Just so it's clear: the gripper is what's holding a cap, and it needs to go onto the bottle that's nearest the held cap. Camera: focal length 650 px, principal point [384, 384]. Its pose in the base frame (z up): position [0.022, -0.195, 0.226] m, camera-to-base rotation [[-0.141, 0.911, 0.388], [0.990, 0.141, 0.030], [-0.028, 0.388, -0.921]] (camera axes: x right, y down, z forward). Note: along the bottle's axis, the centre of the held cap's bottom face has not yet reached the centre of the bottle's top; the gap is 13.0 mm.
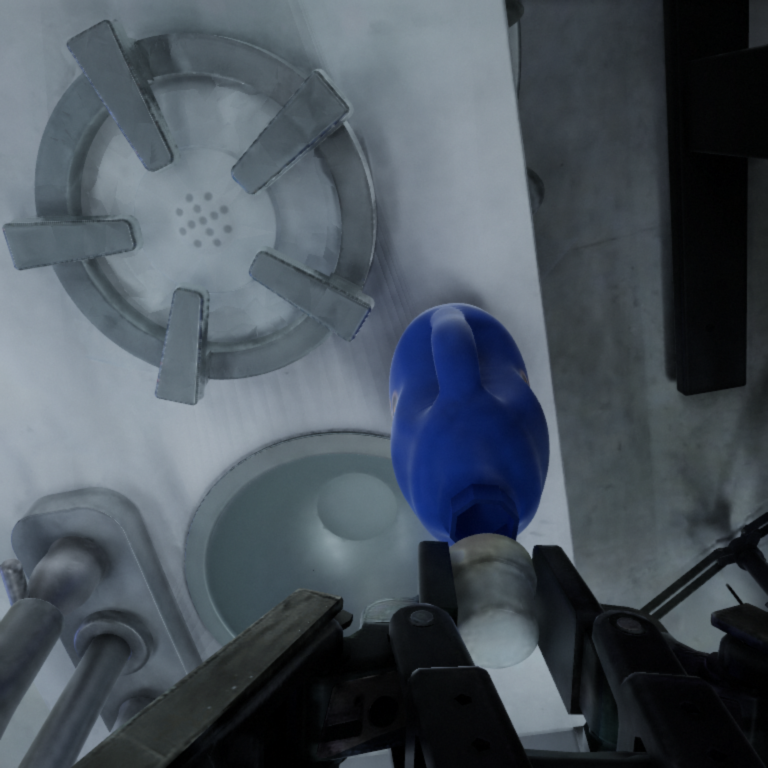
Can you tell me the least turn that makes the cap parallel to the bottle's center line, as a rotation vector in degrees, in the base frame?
[0, -1, 0]
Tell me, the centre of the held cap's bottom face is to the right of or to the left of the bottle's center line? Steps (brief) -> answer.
Leading end at [485, 571], bottle at [484, 528]
Gap along the axis ≈ 13.0 mm
Pushed straight on, it lands at [479, 540]
Its miss has a component of 6.8 px to the left
Scale that way ≈ 3.61 px/mm
Offset = 6.8 / 3.61 = 1.9 mm
Final answer: Left
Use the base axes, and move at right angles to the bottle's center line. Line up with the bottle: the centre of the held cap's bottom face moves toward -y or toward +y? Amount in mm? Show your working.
Move to the right ≈ 1.9 mm, along [-0.34, 0.94, 0.00]
Move further from the camera ≈ -3.8 mm, along [0.94, 0.34, 0.00]
y: 1.9 × 0.94 + -3.8 × 0.34 = 0.5 mm
Final answer: 0.5 mm +y
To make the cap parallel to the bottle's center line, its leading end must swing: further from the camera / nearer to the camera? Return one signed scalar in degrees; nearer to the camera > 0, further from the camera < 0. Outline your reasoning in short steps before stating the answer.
If it were straight, the cap would be seen about 39° from end-on
It's seen about 40° from end-on
Its back end leans 40 - 39 = 1° further from the camera, so its leading end points nearer to the camera
Final answer: -1
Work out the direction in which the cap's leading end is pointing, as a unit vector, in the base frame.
[-0.01, 0.00, -1.00]
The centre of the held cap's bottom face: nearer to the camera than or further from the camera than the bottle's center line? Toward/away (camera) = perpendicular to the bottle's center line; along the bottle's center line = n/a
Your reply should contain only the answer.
Further
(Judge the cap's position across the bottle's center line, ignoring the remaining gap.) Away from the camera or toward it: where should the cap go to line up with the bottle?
Toward it
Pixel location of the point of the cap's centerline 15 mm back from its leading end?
[492, 612]
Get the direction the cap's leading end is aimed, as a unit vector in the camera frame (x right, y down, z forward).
[0.03, -0.40, 0.92]
